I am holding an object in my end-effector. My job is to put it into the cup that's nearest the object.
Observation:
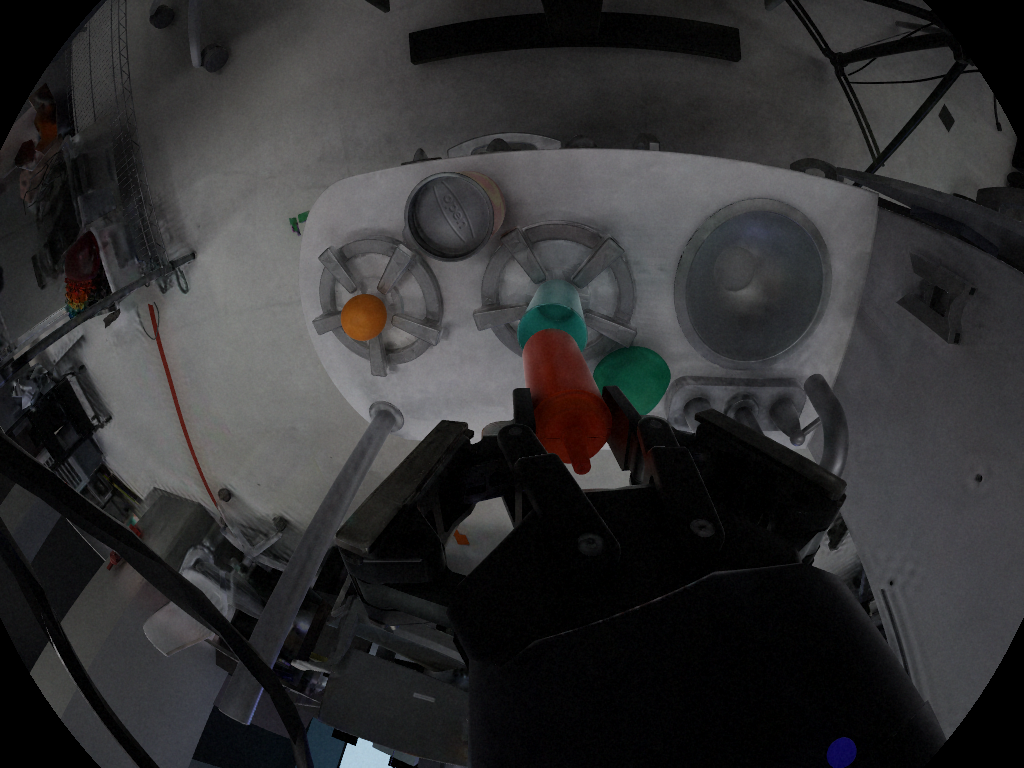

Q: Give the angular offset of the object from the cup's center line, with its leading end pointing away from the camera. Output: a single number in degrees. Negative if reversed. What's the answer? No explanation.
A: 10

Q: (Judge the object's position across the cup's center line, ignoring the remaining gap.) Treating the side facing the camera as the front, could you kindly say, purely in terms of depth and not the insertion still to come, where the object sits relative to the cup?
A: In front of it

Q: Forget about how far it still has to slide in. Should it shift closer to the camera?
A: No
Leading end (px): [550, 355]
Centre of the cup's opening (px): [552, 335]
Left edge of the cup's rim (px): [518, 331]
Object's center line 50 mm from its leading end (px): [561, 391]
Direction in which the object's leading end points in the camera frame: [-0.01, -0.42, 0.91]
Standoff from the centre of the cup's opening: 31 mm
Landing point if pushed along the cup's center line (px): [553, 333]
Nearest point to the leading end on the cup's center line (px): [549, 358]
